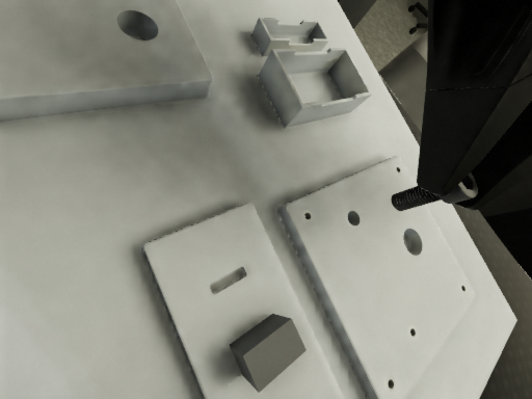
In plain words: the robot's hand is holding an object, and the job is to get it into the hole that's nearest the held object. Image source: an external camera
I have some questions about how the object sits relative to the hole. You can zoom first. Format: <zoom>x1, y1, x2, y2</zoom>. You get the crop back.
<zoom>310, 120, 440, 250</zoom>
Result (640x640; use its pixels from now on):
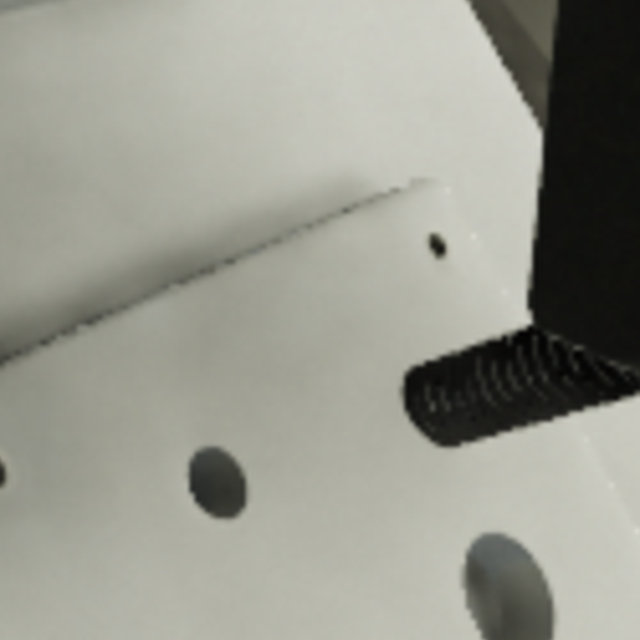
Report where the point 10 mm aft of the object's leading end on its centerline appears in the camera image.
(535, 374)
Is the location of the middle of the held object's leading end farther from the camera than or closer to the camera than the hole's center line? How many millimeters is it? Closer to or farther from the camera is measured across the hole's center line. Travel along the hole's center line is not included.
Closer, 4 mm
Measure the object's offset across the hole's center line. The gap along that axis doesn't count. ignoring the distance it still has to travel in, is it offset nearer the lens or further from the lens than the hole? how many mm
nearer the lens, 4 mm
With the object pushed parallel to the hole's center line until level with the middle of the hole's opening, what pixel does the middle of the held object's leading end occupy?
(190, 483)
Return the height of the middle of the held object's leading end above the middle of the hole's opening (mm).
31 mm
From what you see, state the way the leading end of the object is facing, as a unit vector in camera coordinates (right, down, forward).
[-0.41, 0.30, 0.86]
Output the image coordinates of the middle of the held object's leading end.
(431, 407)
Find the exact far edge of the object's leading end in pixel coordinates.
(458, 398)
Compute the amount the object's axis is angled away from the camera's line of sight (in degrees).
56°
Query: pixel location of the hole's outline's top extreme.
(204, 447)
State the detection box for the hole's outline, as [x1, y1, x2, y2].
[189, 446, 247, 519]
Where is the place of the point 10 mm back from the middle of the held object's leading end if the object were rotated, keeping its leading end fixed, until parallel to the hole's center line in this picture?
(535, 374)
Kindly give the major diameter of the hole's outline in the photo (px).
77 px
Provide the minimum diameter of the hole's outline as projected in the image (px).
54 px
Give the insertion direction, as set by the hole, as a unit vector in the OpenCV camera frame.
[-0.41, 0.29, 0.86]
